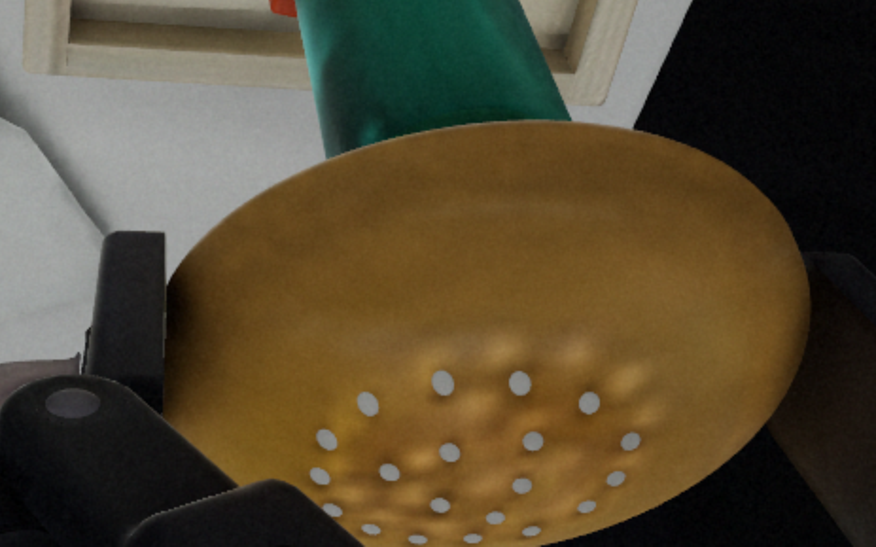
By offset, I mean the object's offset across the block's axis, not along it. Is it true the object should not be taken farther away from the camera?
Yes

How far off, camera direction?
2.7 mm too far from the camera.

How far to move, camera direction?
2.7 mm toward the camera.

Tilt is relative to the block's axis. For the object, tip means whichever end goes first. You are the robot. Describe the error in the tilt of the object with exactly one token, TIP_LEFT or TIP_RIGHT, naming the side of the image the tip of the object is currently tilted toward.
TIP_RIGHT

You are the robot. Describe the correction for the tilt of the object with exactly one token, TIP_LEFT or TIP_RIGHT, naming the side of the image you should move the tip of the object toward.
TIP_LEFT

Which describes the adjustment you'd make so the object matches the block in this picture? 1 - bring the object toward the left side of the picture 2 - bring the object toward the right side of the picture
2

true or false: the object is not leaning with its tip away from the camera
true

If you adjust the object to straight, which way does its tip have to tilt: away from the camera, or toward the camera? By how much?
Away from the camera, 12 degrees
